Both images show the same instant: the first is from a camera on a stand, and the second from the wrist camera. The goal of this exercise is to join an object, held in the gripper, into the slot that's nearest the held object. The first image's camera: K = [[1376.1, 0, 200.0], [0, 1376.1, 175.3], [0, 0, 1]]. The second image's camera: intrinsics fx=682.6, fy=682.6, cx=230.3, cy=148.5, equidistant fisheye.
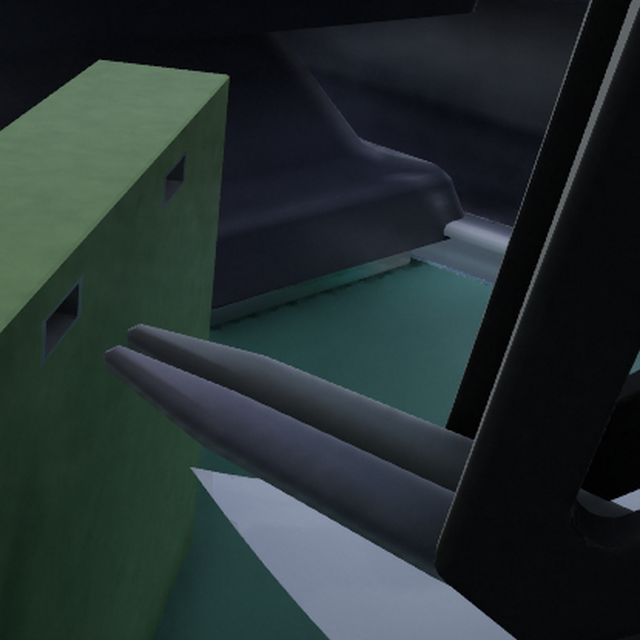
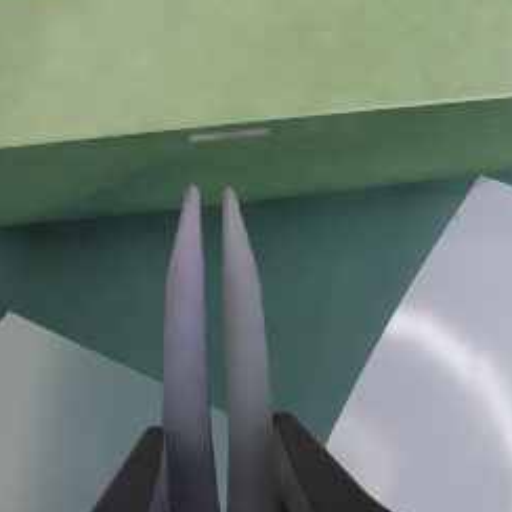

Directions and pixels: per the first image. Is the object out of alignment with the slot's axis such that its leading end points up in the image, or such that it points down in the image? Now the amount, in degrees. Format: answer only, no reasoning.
Up, 16°
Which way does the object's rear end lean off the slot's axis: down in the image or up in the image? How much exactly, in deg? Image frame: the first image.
Down, 16°
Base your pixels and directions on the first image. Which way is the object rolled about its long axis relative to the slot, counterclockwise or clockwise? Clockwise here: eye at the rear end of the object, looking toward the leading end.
Counterclockwise
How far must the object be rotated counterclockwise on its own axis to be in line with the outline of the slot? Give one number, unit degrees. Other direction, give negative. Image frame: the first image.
-8
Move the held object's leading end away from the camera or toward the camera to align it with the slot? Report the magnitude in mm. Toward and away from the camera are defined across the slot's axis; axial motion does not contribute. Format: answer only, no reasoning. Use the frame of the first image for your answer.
Away, 3.5 mm
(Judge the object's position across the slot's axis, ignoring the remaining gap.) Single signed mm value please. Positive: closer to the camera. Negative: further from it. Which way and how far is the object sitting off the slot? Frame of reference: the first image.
3.5
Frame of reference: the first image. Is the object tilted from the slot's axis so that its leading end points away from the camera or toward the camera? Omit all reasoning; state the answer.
Toward
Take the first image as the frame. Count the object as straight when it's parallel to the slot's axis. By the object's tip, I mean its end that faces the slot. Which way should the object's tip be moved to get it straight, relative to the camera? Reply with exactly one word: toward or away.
away
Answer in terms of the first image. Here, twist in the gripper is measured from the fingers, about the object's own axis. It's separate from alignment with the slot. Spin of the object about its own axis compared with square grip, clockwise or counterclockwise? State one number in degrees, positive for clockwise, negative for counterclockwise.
-7
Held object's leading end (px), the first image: (113, 341)
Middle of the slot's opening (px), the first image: (62, 318)
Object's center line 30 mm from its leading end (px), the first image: (363, 461)
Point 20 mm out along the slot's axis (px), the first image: (234, 345)
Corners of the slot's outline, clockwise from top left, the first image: (79, 281), (77, 316), (44, 358), (46, 321)
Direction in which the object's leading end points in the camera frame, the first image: [-0.90, -0.41, 0.15]
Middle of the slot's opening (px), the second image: (230, 134)
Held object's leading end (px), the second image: (209, 183)
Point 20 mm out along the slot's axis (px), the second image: (245, 267)
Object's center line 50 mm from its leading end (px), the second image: (220, 476)
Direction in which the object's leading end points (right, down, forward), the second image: [-0.03, -1.00, -0.08]
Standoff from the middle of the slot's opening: 7.1 mm
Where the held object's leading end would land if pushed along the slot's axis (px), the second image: (204, 137)
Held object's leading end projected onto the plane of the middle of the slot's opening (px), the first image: (51, 332)
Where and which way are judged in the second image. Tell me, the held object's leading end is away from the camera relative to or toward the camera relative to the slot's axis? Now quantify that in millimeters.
Toward, 0.2 mm
